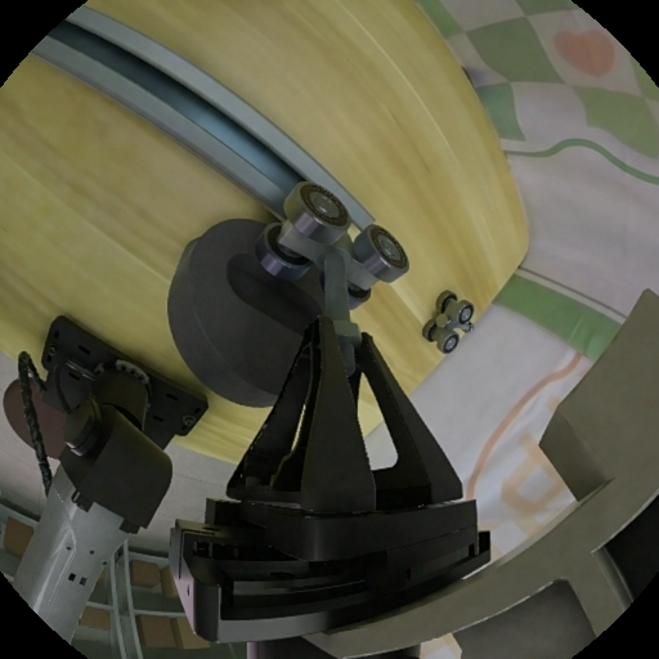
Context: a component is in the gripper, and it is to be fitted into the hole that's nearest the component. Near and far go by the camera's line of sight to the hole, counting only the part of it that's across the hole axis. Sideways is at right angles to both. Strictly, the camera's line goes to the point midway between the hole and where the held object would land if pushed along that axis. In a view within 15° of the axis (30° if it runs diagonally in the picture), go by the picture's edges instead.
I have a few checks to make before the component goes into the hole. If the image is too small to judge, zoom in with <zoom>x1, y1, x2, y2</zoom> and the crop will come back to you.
<zoom>170, 110, 410, 350</zoom>
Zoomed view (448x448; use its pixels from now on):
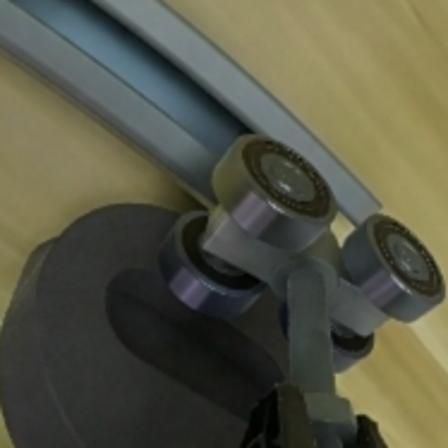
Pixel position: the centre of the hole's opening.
(207, 351)
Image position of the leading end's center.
(264, 304)
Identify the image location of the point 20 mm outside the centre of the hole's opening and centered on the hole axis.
(247, 323)
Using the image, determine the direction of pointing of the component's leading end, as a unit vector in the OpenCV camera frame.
[-0.59, 0.42, 0.69]
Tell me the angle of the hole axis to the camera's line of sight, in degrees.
50°
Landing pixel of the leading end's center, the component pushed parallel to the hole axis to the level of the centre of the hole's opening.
(225, 330)
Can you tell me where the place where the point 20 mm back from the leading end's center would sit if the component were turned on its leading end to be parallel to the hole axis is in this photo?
(307, 274)
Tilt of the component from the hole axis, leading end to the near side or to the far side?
far side
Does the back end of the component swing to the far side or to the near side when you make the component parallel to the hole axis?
far side
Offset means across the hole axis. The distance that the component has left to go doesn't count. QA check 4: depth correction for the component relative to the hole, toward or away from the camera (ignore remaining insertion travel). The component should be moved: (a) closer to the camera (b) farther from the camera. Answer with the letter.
a
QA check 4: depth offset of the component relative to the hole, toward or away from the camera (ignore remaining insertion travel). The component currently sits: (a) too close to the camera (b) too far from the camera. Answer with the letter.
b
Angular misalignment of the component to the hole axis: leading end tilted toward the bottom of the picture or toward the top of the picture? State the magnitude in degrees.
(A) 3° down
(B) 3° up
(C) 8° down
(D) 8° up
C
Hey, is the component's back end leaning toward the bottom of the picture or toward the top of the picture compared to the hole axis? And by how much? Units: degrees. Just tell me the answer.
up, 8°
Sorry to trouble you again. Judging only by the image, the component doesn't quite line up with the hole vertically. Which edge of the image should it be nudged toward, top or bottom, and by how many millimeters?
Bottom, 2.3 mm
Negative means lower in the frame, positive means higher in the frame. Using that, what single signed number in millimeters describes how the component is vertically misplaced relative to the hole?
+2.3 mm
